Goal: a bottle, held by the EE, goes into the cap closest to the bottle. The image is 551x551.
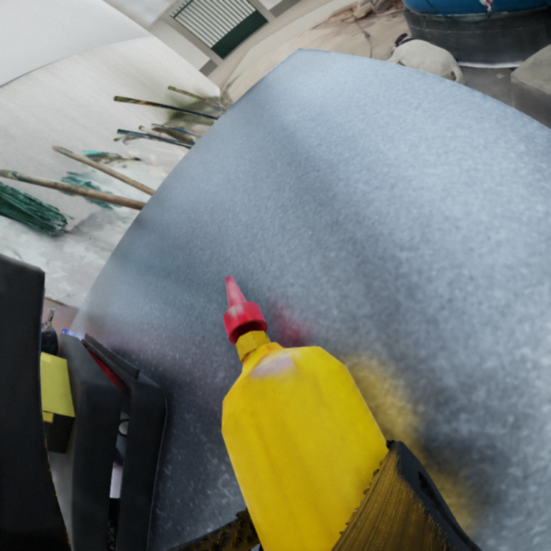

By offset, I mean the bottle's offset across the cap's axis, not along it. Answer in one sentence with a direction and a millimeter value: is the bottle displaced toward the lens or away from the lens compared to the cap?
It is displaced 2.0 mm toward the lens.
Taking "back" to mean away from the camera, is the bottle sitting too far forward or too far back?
too far forward
